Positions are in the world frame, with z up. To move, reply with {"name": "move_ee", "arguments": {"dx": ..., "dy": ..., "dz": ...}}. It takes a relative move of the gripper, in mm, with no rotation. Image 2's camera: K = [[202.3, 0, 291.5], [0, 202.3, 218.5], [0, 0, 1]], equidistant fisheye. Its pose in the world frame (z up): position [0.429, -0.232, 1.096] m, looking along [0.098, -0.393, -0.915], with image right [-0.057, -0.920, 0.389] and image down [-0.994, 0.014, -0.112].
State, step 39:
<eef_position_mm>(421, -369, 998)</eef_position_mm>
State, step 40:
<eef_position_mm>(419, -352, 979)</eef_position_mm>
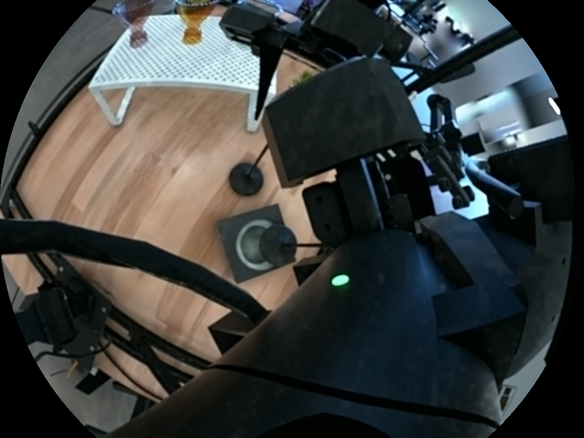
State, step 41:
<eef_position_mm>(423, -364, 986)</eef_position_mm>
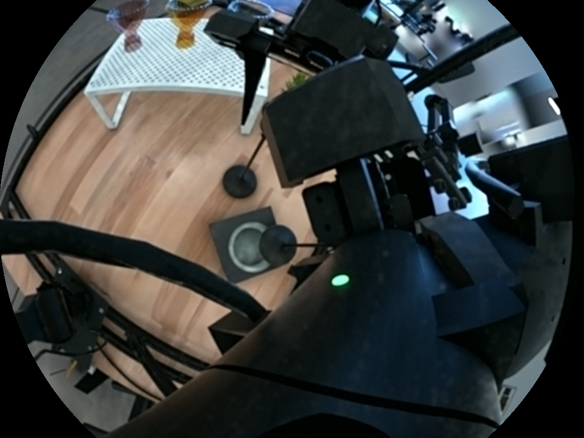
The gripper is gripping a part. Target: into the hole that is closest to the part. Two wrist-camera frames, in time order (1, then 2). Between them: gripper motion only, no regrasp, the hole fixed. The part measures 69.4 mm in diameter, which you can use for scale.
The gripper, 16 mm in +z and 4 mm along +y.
{"name": "move_ee", "arguments": {"dx": 0, "dy": 4, "dz": 16}}
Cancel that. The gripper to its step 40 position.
{"name": "move_ee", "arguments": {"dx": -4, "dy": 12, "dz": -7}}
